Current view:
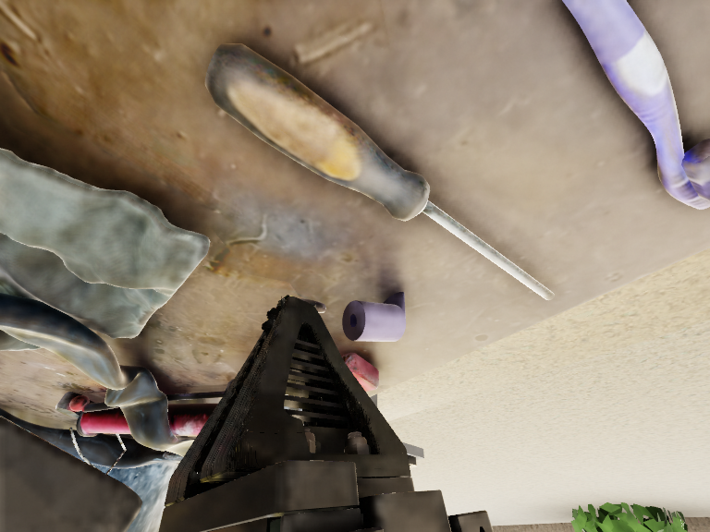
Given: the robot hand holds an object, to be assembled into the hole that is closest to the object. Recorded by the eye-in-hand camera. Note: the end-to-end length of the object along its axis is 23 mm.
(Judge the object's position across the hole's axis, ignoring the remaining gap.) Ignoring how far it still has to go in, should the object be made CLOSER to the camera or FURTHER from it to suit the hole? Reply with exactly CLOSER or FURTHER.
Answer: CLOSER
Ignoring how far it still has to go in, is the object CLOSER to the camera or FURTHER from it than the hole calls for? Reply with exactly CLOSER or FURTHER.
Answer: FURTHER
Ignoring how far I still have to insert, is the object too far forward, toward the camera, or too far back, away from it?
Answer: It's too far back.
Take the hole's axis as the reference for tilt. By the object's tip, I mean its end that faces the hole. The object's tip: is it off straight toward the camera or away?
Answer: Away, by 8°.
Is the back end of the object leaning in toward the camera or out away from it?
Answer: toward
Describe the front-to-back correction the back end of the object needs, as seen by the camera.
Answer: Leaning away from the camera
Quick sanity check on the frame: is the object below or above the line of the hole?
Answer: Above
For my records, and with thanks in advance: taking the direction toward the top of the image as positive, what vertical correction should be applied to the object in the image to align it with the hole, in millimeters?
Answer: -5.4 mm
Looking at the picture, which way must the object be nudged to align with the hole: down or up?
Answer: Down
